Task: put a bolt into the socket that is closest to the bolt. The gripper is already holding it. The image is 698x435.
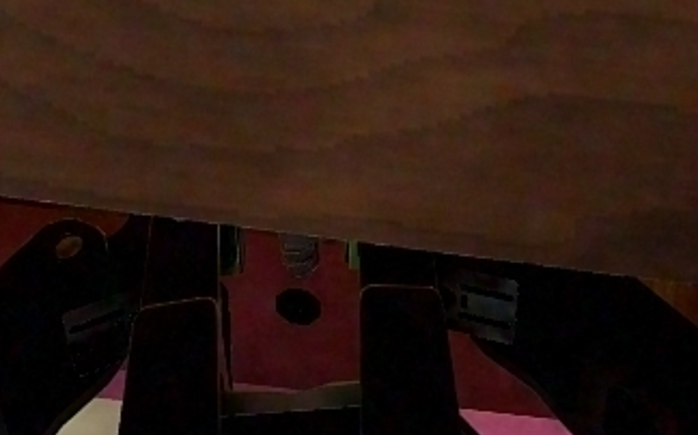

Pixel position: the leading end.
[301, 273]

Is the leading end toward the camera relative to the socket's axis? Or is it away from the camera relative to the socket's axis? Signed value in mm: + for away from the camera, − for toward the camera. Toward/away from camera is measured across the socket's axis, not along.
-1

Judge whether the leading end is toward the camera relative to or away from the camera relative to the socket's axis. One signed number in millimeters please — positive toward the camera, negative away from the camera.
+1

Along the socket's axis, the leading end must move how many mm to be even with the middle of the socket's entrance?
9 mm

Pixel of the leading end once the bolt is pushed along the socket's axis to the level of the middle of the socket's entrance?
[295, 304]

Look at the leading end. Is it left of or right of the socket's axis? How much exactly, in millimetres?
left, 1 mm

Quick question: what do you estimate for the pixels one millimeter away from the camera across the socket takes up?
3.0

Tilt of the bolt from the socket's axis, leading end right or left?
right

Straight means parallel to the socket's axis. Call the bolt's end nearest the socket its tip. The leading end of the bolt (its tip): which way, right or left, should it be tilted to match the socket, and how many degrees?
Left, 12.8°
